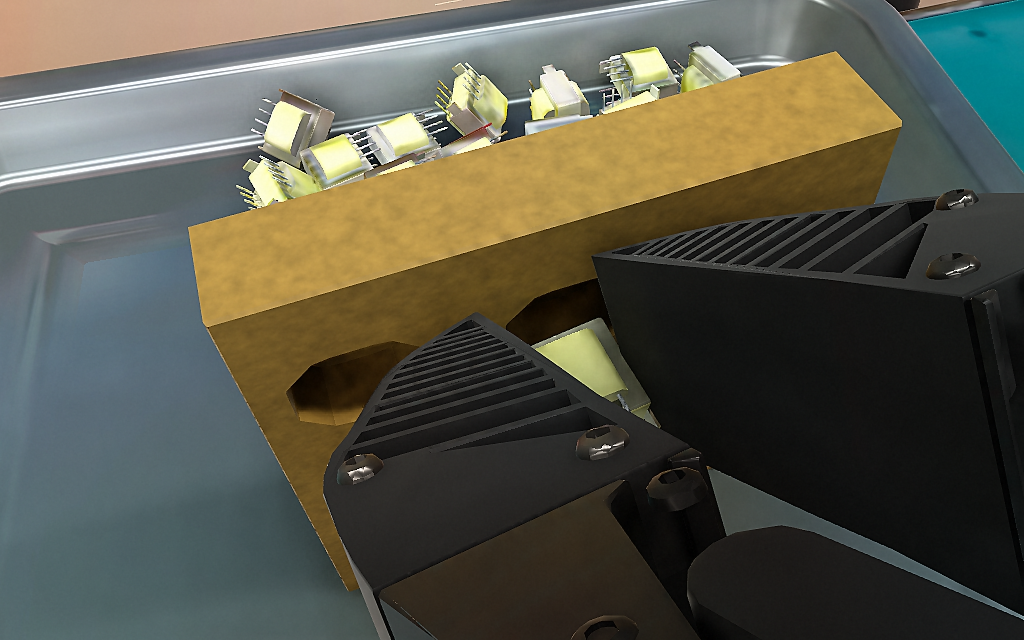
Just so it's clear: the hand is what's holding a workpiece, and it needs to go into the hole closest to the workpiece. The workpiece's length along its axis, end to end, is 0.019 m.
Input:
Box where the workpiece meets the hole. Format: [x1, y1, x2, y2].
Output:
[340, 150, 700, 510]
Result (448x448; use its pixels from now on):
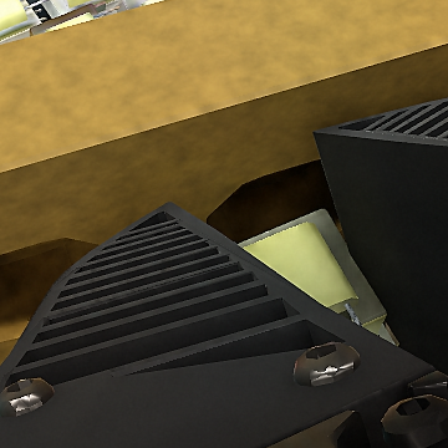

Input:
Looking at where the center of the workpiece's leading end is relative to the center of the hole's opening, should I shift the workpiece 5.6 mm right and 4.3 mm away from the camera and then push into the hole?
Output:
No. Swing the workpiece's back end 4.1° left and 11.8° toward the camera, pivoting on its leading end. Then make that move, and push it straight in.

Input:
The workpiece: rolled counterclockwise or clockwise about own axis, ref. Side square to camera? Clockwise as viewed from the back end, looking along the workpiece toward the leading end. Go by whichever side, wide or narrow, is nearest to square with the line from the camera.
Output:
Clockwise
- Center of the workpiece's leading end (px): (253, 247)
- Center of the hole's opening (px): (290, 212)
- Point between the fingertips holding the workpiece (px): (283, 283)
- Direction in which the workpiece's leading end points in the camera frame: [-0.43, -0.80, 0.42]
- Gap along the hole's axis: 5.3 mm
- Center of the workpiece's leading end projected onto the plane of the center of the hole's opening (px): (238, 213)
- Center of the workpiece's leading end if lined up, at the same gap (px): (306, 246)
